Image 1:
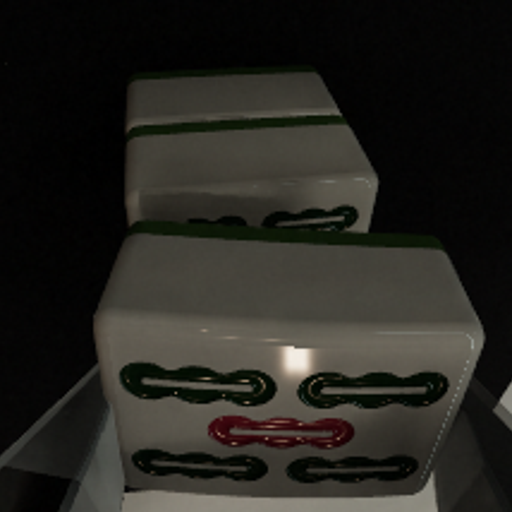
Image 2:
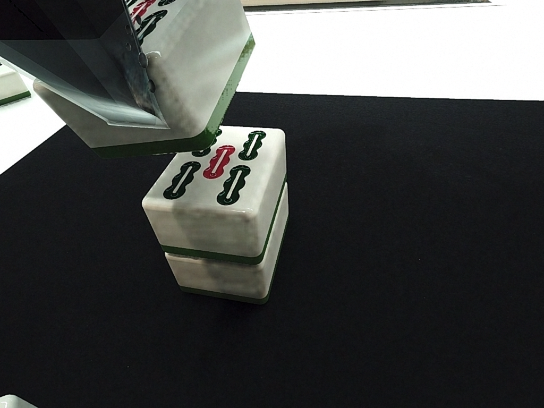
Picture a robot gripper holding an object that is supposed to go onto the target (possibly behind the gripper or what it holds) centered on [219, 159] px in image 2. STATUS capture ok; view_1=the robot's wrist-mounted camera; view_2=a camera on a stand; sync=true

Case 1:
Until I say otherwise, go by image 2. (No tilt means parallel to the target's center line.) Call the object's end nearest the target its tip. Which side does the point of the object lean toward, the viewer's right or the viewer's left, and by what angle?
The viewer's right, 16°
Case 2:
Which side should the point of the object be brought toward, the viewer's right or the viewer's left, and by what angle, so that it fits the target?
The viewer's left, 16°
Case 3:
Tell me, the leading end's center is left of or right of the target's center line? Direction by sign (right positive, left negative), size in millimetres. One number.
-5.9
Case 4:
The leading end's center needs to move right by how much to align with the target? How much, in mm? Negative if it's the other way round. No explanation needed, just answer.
5.9
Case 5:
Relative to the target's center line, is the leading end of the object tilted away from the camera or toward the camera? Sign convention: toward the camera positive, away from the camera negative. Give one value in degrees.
-4
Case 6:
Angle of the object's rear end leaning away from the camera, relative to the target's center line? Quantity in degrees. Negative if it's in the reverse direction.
-4
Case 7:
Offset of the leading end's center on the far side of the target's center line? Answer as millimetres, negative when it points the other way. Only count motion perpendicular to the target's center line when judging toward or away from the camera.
2.9
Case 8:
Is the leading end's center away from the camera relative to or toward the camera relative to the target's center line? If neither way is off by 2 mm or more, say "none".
Away
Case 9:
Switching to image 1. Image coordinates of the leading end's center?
(279, 320)
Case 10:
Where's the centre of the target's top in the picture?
(255, 257)
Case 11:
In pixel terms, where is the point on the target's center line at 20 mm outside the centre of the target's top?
(278, 346)
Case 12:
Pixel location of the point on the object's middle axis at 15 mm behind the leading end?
(282, 393)
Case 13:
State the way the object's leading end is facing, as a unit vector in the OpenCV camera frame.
[-0.02, -0.41, 0.91]
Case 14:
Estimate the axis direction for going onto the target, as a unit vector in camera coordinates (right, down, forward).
[-0.21, -0.59, 0.78]
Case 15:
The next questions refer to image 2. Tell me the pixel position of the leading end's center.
(184, 98)
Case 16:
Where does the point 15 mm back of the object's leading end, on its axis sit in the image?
(151, 45)
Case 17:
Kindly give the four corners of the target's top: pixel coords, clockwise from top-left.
(198, 121), (286, 127), (250, 215), (135, 200)
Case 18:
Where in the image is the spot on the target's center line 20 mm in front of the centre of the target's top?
(206, 97)
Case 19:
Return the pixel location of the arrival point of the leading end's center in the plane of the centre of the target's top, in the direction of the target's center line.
(199, 158)
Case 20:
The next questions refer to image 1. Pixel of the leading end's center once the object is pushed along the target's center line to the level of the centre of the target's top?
(256, 231)
